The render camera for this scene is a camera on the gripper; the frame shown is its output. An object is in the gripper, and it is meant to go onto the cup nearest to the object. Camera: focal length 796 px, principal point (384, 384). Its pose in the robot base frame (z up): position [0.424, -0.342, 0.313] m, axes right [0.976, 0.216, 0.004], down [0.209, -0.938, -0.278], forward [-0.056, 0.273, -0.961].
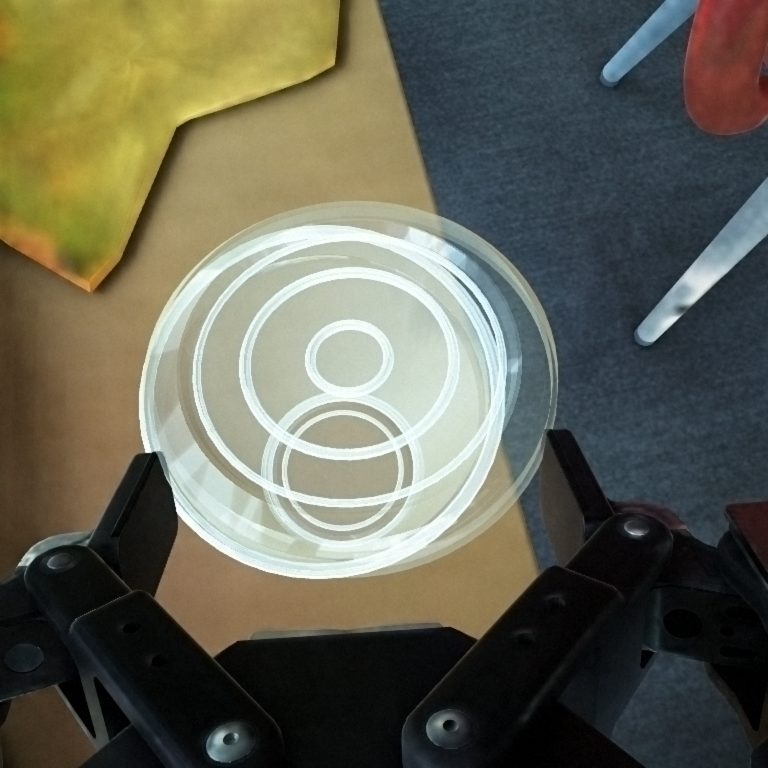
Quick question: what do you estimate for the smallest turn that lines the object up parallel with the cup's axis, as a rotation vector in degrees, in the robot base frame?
[11, 4, 0]
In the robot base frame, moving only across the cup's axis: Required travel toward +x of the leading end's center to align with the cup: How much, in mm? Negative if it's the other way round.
-7.8
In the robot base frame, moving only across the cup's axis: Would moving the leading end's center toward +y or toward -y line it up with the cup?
-y
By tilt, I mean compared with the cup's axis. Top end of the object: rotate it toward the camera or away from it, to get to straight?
Toward
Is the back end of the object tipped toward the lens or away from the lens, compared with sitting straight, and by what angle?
Away from the lens, 12°
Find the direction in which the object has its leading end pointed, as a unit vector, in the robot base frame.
[0.07, -0.20, -0.98]
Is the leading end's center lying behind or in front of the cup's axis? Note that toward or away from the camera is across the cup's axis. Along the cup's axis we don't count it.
in front
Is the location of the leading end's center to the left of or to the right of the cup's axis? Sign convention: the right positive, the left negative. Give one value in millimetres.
7.7
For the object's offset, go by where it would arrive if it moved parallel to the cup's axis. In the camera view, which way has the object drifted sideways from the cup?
To the right
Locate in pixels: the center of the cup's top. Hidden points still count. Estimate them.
(322, 388)
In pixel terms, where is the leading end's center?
(351, 374)
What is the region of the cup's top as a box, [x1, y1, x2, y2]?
[138, 222, 505, 577]
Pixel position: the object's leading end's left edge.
(147, 412)
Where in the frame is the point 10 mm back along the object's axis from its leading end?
(348, 353)
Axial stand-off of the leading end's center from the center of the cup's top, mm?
13.0 mm
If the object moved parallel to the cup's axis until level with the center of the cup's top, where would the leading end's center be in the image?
(353, 389)
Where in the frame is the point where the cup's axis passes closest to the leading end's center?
(318, 373)
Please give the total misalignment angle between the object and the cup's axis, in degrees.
12°
